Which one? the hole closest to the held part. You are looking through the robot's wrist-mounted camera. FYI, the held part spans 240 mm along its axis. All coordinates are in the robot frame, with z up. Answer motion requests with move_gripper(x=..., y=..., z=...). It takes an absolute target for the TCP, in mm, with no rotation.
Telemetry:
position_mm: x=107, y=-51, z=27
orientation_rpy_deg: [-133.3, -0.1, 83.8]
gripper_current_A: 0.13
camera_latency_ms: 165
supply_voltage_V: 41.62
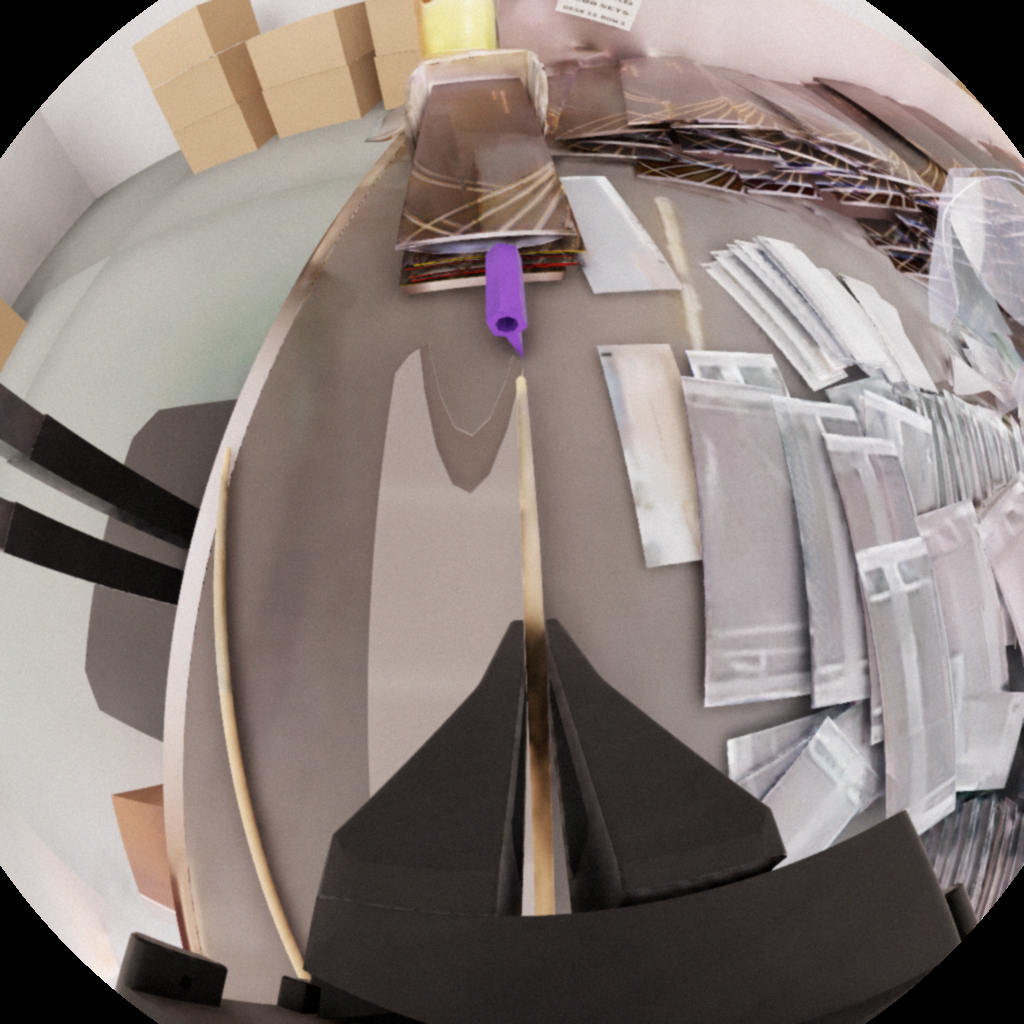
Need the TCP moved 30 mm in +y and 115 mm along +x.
move_gripper(x=222, y=-21, z=27)
